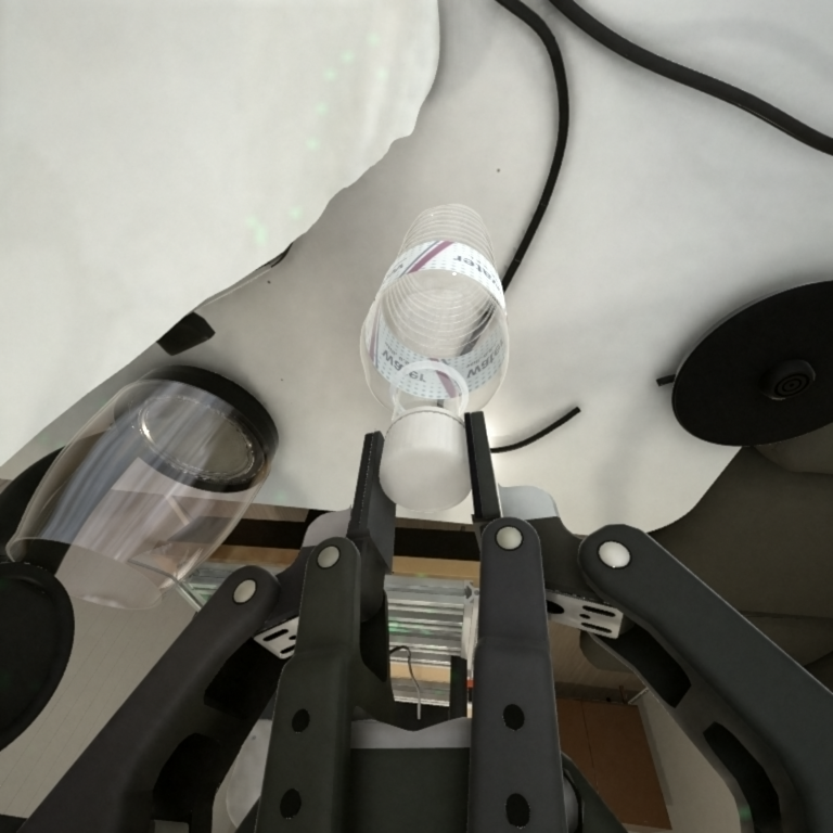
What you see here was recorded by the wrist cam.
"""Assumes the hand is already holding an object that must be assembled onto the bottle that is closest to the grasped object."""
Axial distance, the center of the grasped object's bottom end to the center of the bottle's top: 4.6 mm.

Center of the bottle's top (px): (425, 427)
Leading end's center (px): (428, 441)
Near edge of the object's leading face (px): (432, 406)
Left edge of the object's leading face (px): (385, 437)
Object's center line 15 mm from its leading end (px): (426, 474)
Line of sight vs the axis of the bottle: 42°
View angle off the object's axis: 39°
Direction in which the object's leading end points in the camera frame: [0.06, -0.58, 0.81]
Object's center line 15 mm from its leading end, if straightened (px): (424, 477)
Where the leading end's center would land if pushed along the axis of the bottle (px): (429, 431)
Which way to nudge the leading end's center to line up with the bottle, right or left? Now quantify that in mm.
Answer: Left, 2 mm
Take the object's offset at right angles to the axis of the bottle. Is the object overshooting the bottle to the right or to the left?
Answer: right
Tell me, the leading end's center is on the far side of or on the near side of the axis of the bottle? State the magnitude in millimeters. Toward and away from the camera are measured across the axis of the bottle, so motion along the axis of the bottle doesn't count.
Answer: Far side, 2 mm
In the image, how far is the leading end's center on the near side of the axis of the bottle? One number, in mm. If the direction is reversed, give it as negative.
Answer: -2
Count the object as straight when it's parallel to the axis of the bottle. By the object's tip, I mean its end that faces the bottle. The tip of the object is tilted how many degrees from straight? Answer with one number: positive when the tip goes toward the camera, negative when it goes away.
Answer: -5°
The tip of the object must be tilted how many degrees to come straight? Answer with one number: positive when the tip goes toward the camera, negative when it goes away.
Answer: +5°
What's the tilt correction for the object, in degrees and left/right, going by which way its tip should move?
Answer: 2° right
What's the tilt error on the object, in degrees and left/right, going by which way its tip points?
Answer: 2° left
